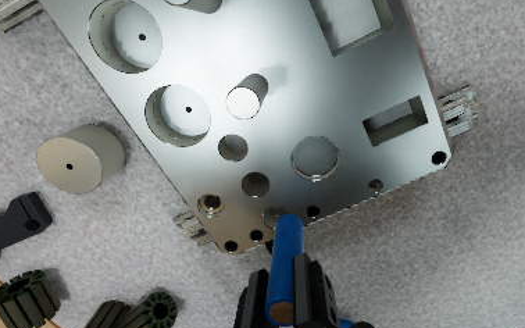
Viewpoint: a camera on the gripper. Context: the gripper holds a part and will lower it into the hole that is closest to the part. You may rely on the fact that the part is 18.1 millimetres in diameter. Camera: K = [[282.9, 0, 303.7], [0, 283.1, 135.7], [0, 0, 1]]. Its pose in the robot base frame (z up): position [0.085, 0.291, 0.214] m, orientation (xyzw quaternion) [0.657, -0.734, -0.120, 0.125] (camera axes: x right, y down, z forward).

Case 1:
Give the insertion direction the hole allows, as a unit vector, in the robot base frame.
[0.00, 0.00, -1.00]
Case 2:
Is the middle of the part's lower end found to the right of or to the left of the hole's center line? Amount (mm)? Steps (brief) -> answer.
Leading end at [289, 224], hole at [276, 217]
Gap along the axis ≈ 11.6 mm
Pushed straight in, it lands at [289, 214]
Its miss has a component of 13.4 px to the right
Scale that way ≈ 1.42 px/mm
Offset = 13.4 / 1.42 = 9.4 mm
So: 9.4 mm right
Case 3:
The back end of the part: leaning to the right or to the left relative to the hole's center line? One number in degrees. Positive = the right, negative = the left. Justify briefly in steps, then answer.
Leading end at [289, 224]
50 mm back along its center line: [285, 288]
If it were straight, that would be at [287, 288]
The difference has a component of 1.4 px to the left
At about 2.0 px/mm, that's 1.4 / 2.0 = 0.7 mm
Its back end leans asin(0.7 / 50) = 1° that way, so its leading end points to the right
So: -1
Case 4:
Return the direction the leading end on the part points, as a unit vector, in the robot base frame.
[0.00, -0.01, -1.00]
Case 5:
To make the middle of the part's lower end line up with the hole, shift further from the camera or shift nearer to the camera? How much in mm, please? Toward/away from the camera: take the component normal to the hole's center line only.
3.7 mm further
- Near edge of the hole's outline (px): [276, 206]
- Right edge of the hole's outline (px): [289, 218]
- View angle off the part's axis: 37 degrees
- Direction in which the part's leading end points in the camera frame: [-0.01, -0.34, 0.94]
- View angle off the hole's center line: 36 degrees
